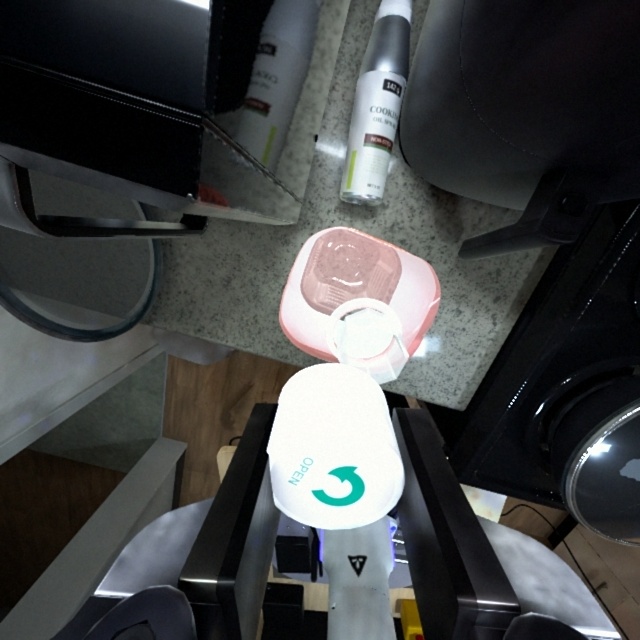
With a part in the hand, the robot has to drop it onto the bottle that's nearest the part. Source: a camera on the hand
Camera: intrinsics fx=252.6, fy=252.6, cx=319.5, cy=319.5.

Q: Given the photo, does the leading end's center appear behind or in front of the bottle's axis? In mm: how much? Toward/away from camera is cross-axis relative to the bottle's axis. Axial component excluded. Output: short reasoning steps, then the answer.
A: Leading end at [332, 409], bottle at [372, 356]
Gap along the axis ≈ 20.4 mm
Pushed straight on, it lands at [333, 372]
Its miss has a component of 11.5 px away from the viewer
Scale that way ≈ 2.47 px/mm
Offset = 11.5 / 2.47 = 4.7 mm
=> 4.7 mm behind
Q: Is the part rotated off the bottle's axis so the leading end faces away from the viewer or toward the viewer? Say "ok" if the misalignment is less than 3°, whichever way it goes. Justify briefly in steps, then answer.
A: If it were straight, the part would be seen about 39° from end-on
It's seen about 39° from end-on
Its tail end leans 39 - 39 = 0°
=> ok
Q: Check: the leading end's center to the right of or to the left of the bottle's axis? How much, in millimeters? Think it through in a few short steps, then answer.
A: Leading end at [332, 409], bottle at [372, 356]
Gap along the axis ≈ 20.4 mm
Pushed straight on, it lands at [333, 372]
Its miss has a component of 41.5 px to the left
Scale that way ≈ 2.8 px/mm
Offset = 41.5 / 2.8 = 14.8 mm
=> 14.8 mm left
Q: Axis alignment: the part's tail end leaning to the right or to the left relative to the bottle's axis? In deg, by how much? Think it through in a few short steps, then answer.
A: Leading end at [332, 409]
20 mm back along its center line: [330, 471]
If it were straight, that would be at [330, 470]
The difference has a component of 0.4 px to the right
At about 4.64 px/mm, that's 0.4 / 4.64 = 0.1 mm
Its tail end leans asin(0.1 / 20) = 0° that way
=> 0°
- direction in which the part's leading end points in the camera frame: [0.06, -0.33, 0.94]
